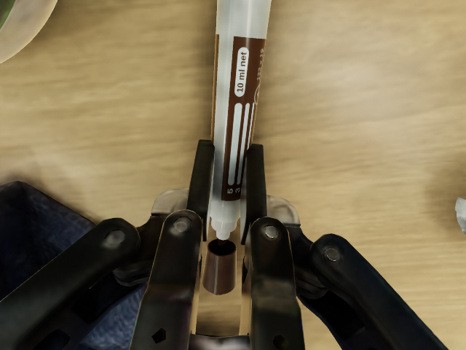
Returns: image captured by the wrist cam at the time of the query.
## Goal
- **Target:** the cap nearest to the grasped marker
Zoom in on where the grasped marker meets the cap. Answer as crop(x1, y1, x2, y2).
crop(170, 170, 270, 270)
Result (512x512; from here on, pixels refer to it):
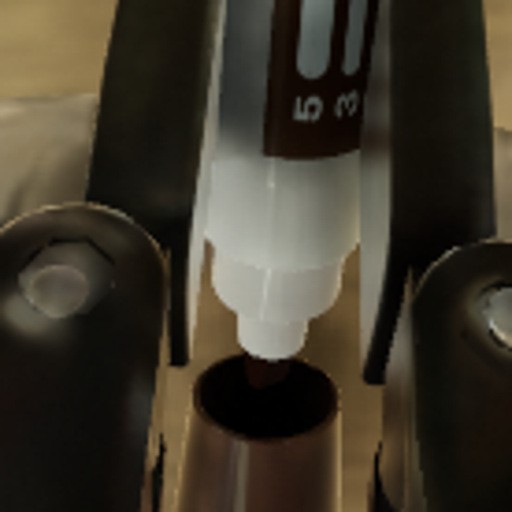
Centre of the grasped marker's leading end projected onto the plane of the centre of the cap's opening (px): x=269, y=397
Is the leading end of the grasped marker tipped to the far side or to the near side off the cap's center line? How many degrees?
6 degrees to the far side
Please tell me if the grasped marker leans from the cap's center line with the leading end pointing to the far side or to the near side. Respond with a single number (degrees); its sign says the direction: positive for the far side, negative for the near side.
6
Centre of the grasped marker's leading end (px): x=269, y=386
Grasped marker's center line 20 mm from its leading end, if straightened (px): x=284, y=212
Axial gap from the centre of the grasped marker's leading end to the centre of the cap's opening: 1 mm
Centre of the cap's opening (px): x=266, y=394
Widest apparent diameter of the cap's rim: 136 px
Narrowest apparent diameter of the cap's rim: 83 px
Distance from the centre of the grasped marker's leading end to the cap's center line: 1 mm
